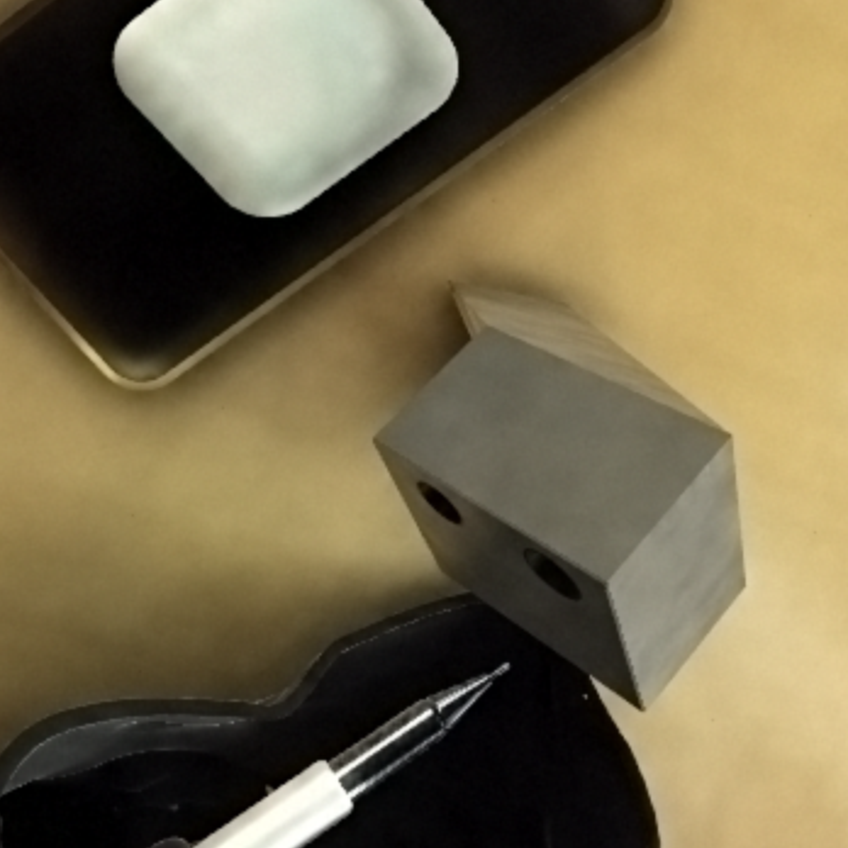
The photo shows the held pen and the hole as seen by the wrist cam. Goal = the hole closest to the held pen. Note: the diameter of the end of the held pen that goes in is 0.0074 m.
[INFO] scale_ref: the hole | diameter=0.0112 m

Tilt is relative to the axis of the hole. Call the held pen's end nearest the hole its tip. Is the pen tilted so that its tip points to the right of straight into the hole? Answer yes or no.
yes
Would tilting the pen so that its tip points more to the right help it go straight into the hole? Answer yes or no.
no
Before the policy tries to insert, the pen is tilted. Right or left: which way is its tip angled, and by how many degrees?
Right, 13 degrees
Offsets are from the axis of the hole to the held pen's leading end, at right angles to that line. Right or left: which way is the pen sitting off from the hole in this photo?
right
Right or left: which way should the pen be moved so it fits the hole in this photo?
left
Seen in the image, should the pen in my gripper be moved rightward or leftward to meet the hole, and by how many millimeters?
Leftward, 4 mm
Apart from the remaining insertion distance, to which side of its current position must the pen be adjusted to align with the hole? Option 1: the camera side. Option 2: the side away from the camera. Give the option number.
1
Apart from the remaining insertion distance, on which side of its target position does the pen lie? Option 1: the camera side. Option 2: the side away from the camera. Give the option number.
2
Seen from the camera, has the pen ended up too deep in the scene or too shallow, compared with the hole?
Too deep
